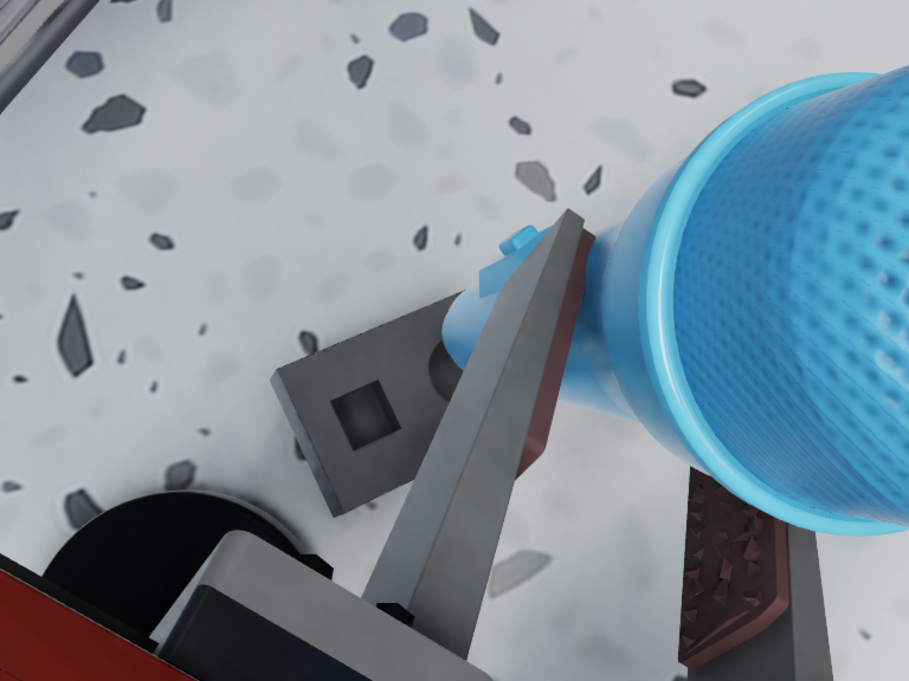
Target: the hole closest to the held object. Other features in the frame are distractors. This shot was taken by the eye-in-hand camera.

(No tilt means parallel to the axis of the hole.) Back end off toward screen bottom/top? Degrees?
Toward screen bottom, 13°
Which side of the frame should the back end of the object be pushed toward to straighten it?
Right
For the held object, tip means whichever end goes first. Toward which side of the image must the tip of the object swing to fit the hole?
Left
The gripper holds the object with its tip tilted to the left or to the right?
The tip is tilted to the right.
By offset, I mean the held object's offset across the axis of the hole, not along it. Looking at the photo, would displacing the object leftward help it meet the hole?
No
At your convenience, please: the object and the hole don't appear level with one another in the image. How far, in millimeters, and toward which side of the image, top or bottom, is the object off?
Toward the top, 3.1 mm
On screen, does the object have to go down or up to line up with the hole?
Down
